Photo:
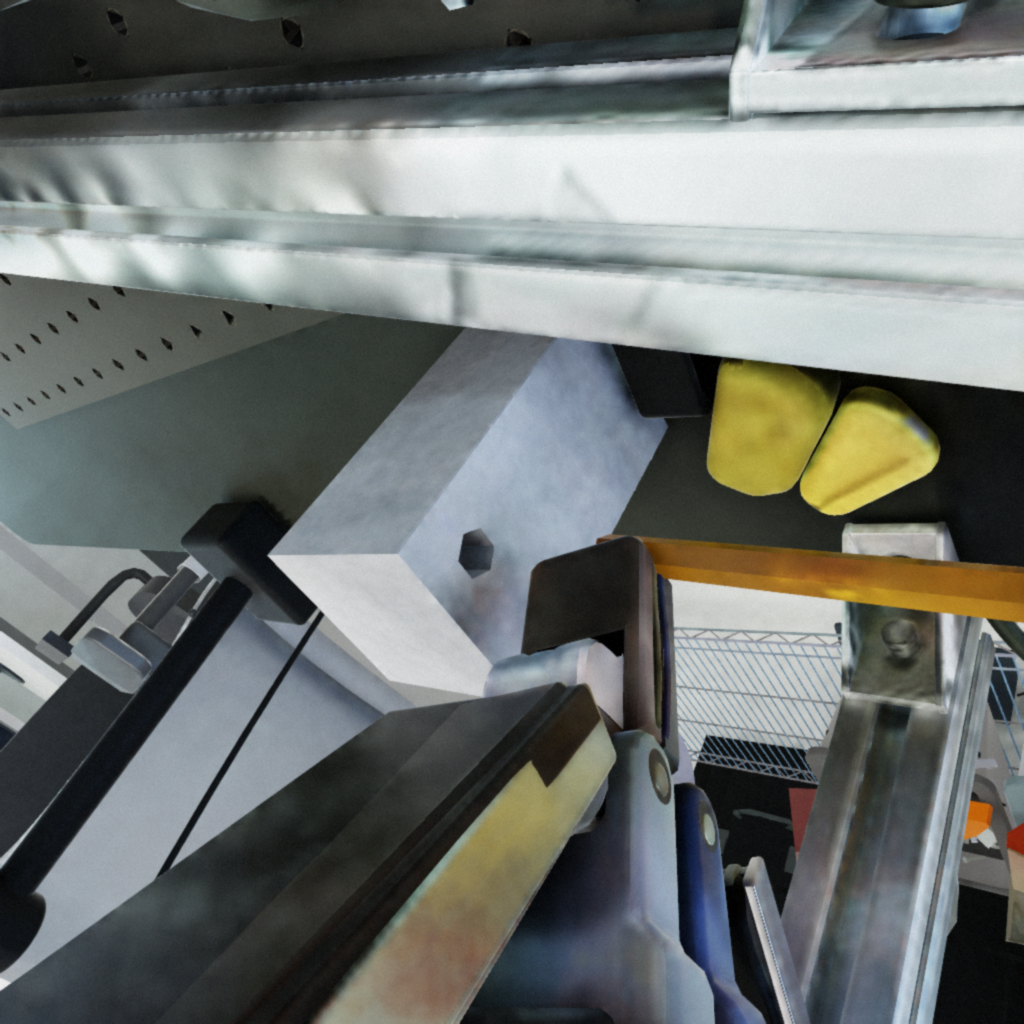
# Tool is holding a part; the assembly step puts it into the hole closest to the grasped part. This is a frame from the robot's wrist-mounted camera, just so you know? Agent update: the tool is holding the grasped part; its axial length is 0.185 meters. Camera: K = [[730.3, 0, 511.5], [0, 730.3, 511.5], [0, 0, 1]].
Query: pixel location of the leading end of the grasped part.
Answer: (602, 552)

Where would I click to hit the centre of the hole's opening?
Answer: (476, 553)

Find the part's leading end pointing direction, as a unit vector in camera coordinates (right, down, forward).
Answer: [-0.70, -0.04, 0.71]

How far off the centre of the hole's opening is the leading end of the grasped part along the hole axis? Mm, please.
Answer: 29.0 mm

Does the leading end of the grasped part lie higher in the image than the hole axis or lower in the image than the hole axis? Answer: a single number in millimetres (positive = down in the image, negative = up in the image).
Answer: 0.0

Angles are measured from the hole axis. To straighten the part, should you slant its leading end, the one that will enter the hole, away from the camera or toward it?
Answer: toward

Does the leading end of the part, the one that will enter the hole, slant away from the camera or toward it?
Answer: away

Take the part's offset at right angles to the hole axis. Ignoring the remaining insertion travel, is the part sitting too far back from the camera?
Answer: Yes.

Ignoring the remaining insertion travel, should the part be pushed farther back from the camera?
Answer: No.

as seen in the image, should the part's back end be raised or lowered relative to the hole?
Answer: it should be raised.

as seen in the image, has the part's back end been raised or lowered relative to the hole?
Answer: it's been lowered.
